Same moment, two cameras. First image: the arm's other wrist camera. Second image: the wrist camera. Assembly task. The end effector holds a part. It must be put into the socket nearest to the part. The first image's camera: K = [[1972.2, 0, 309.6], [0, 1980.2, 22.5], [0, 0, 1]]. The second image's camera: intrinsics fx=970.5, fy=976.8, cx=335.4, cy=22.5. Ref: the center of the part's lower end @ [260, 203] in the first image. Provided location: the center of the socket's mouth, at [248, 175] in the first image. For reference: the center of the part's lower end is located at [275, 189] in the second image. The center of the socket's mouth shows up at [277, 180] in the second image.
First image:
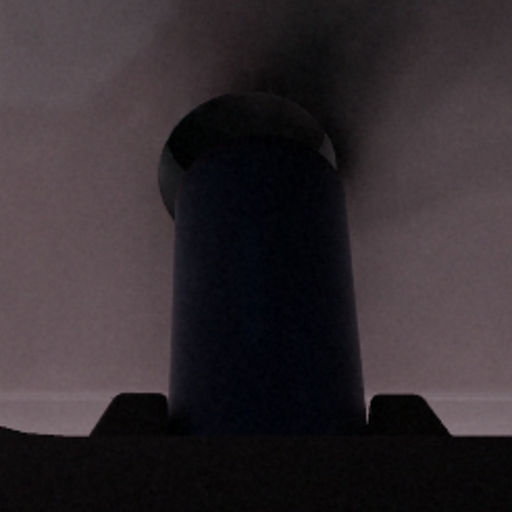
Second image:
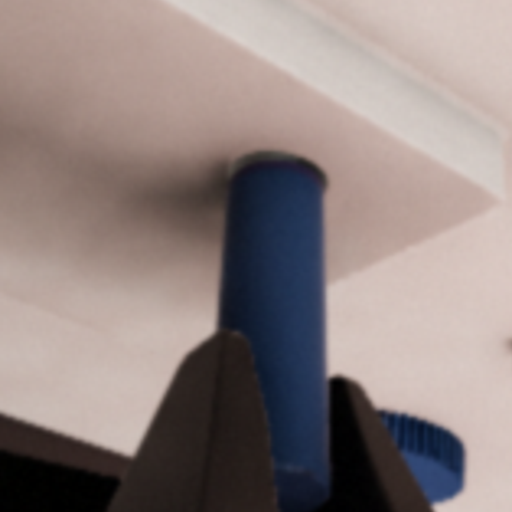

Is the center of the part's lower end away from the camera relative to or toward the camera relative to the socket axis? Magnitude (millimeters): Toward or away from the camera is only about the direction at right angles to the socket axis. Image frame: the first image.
1.6 mm away
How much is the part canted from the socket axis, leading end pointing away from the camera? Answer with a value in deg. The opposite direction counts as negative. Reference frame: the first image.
-10
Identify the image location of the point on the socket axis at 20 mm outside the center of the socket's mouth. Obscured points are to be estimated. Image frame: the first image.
[253, 271]
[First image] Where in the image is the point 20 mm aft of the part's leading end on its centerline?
[264, 338]
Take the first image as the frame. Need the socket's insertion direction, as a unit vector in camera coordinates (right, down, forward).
[-0.05, -0.34, 0.94]
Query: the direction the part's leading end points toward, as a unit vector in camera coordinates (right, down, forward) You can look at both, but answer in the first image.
[-0.04, -0.49, 0.87]
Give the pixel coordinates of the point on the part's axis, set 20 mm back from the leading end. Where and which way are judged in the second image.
[272, 295]
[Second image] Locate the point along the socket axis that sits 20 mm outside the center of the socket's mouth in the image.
[260, 291]
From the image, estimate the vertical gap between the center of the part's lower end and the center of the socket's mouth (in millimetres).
3.0
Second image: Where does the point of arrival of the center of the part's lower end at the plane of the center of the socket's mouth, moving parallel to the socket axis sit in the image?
[277, 174]
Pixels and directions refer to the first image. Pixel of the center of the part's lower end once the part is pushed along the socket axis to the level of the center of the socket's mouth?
[259, 190]
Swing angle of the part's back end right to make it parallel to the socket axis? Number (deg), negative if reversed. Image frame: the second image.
-6
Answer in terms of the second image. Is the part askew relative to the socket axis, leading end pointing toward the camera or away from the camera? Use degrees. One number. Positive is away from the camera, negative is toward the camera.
+8
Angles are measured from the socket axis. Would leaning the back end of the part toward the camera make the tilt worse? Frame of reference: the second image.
Yes
